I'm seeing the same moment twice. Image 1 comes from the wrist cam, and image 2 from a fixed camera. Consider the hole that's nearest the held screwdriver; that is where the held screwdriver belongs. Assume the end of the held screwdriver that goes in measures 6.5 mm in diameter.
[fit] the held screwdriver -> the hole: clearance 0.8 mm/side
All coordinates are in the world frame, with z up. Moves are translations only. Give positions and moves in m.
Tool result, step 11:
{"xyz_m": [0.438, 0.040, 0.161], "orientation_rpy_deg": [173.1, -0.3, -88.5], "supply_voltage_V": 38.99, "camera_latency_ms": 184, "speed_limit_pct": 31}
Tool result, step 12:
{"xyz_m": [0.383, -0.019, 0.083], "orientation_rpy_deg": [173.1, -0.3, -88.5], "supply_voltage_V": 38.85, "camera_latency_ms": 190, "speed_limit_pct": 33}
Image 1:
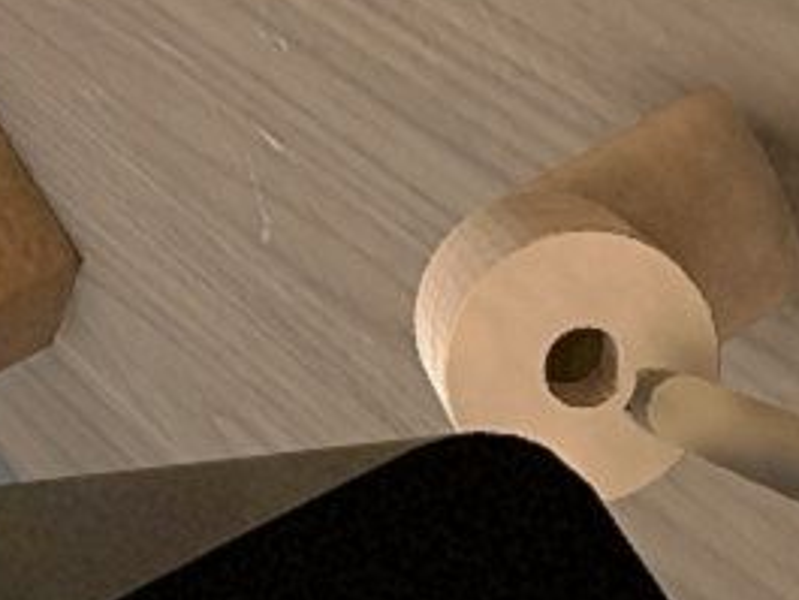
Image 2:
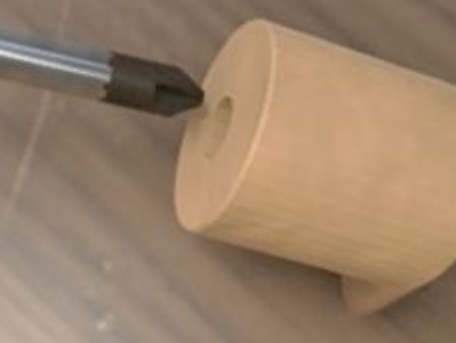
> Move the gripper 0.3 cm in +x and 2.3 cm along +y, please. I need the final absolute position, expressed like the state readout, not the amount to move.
[0.386, 0.004, 0.083]
